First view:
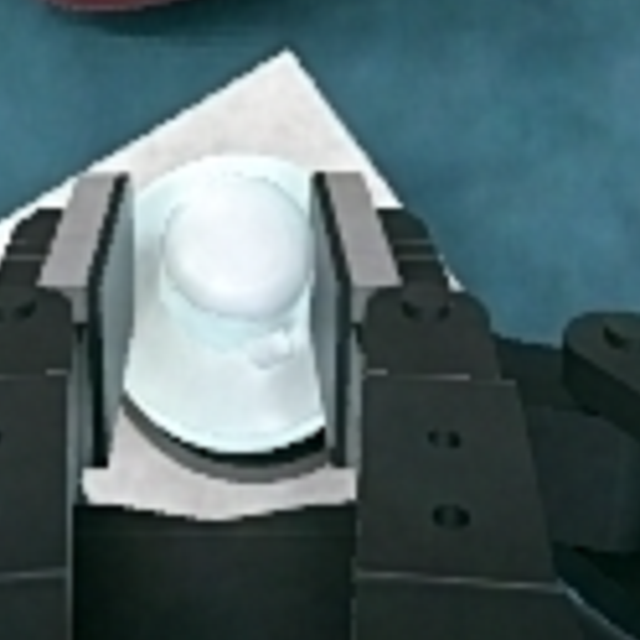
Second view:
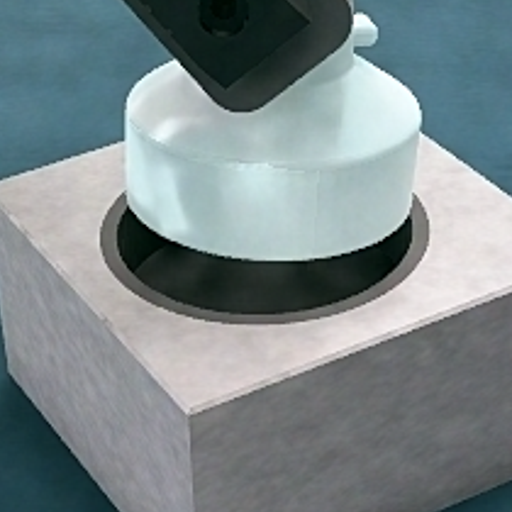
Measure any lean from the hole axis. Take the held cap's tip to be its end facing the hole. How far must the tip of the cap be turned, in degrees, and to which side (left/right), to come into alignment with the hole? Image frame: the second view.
4 degrees, right
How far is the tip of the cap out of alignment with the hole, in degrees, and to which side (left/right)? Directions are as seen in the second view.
4 degrees, left
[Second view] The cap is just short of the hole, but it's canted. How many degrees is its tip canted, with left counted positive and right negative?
+4°
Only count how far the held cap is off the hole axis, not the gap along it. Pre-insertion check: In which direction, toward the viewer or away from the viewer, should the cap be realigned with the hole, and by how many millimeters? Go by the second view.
Toward the viewer, 2 mm
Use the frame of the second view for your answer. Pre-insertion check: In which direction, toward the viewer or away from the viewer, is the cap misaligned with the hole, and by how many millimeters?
Away from the viewer, 2 mm
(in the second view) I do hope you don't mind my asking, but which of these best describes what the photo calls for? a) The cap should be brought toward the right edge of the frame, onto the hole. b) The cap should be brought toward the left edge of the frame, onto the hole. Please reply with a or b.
b
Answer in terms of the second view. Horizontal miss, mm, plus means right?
1 mm
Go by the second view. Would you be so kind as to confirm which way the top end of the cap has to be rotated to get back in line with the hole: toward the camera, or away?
Toward
